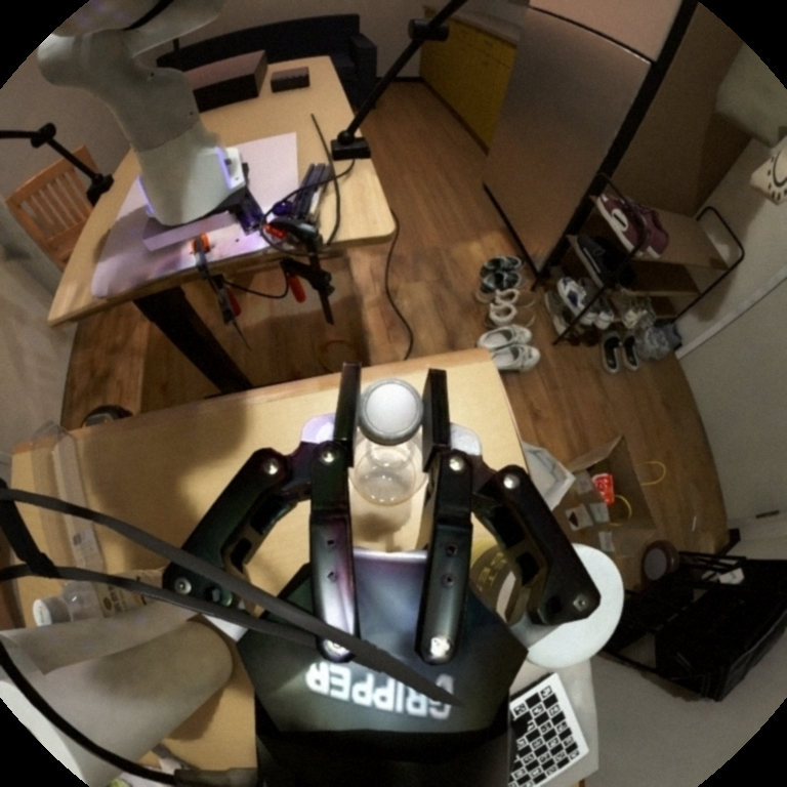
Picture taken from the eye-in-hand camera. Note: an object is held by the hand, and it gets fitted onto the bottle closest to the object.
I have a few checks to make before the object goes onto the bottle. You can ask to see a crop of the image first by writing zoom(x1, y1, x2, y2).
zoom(310, 370, 430, 490)
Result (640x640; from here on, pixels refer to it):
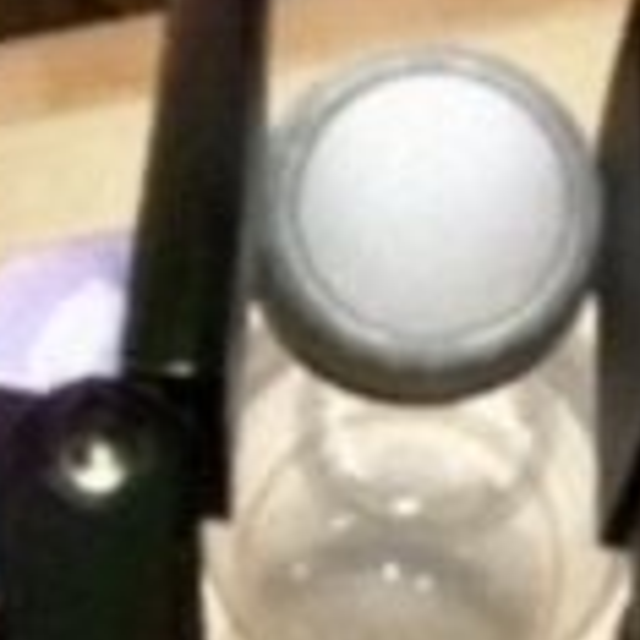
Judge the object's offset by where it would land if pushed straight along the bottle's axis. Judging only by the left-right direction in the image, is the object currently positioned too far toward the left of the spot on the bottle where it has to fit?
Yes
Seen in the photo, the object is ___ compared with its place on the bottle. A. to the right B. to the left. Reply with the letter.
B
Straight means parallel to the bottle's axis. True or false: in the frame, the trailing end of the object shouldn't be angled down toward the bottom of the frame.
True
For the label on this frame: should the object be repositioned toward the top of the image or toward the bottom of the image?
Bottom
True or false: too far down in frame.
False
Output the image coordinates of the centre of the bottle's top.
[429, 405]
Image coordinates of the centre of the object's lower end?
[423, 229]
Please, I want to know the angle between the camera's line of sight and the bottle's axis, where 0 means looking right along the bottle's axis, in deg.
12.3
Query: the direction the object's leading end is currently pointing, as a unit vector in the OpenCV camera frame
[-0.07, 0.21, 0.97]
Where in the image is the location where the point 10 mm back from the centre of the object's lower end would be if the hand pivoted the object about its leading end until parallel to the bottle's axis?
[427, 189]
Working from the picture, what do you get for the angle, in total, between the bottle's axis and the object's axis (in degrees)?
8.5
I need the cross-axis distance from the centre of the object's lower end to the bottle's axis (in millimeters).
3.3
